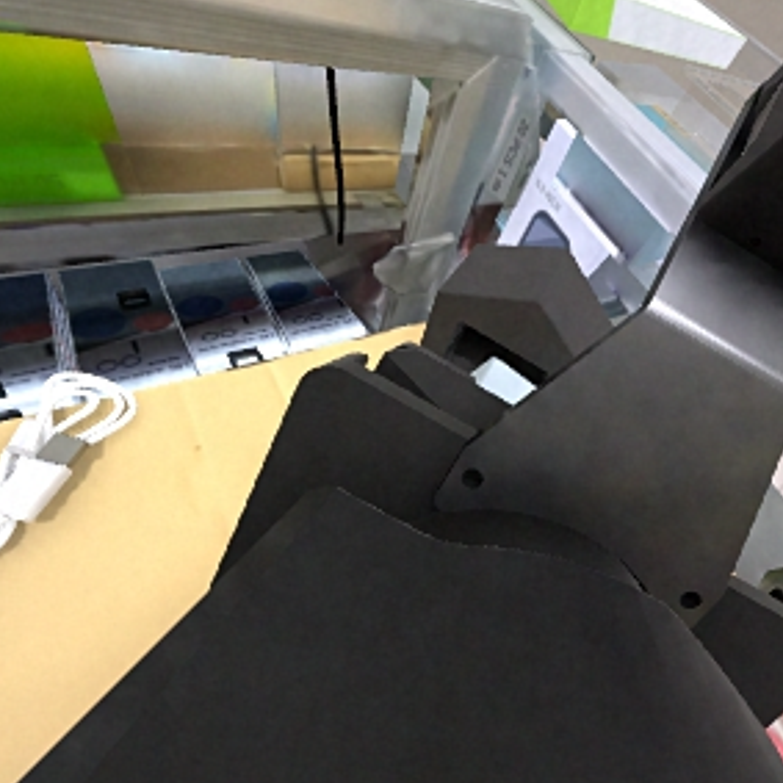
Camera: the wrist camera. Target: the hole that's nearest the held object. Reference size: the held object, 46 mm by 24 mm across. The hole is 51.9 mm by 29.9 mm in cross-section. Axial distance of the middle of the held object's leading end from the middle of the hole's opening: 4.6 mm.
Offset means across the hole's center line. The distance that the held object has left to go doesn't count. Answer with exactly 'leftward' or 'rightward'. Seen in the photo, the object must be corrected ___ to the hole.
leftward

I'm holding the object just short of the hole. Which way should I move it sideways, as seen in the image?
Left.

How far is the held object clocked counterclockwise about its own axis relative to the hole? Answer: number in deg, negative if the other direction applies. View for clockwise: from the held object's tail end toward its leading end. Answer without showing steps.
-13

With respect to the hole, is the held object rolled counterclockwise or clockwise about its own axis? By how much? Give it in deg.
Clockwise, 13°

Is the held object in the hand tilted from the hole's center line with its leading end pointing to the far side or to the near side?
Near side

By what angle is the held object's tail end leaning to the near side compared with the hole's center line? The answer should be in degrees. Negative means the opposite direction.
-10

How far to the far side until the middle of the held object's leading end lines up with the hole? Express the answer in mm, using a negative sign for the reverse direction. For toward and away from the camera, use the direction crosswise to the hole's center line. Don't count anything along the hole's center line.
-0.8

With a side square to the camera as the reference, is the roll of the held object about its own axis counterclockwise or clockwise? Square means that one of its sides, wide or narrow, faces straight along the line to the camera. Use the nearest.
Clockwise

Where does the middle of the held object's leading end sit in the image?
(521, 391)

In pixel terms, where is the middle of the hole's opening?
(496, 368)

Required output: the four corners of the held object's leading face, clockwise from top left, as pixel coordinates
(472, 371), (495, 353), (572, 411), (543, 422)

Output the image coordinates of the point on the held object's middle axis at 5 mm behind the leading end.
(517, 399)

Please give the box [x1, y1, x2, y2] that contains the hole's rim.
[441, 319, 559, 411]

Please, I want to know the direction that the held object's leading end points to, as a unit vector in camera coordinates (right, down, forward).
[0.42, -0.79, 0.45]

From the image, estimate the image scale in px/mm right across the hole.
2.1

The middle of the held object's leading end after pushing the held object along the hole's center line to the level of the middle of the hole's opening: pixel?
(524, 384)
